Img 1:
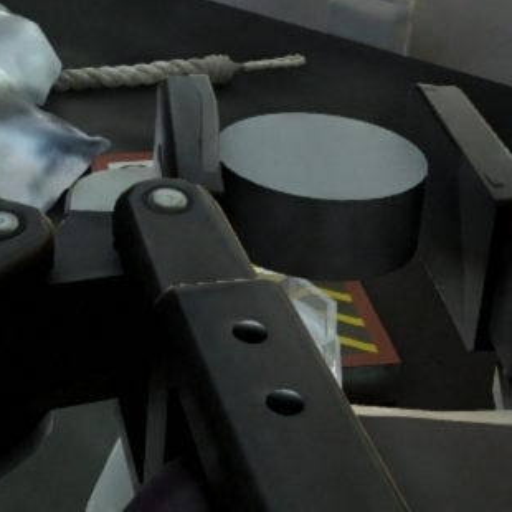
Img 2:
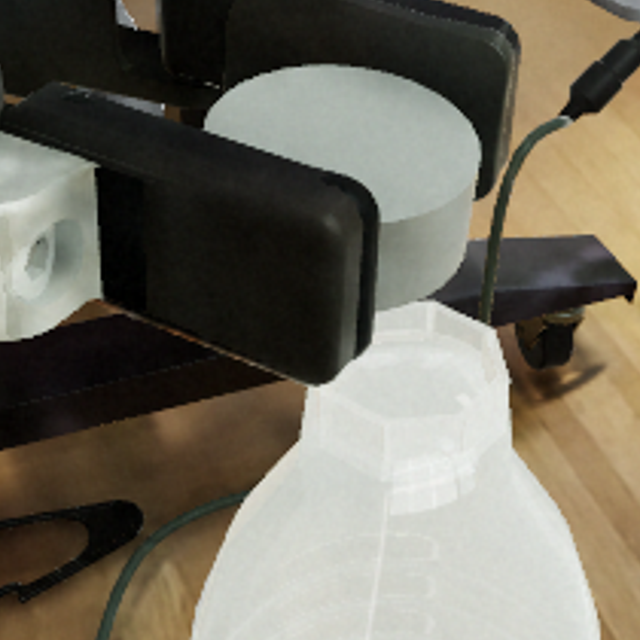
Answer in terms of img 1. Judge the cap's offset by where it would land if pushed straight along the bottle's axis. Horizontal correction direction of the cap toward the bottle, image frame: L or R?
L
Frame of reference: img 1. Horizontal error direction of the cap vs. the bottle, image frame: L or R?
R
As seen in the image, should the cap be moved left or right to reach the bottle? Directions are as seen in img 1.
Left
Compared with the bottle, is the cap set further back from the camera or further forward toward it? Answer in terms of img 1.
Further forward
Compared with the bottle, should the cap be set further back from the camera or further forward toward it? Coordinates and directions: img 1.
Further back
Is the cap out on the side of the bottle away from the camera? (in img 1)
No
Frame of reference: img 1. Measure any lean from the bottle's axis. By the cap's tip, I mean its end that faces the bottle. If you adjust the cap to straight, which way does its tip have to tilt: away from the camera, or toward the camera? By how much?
Away from the camera, 5 degrees
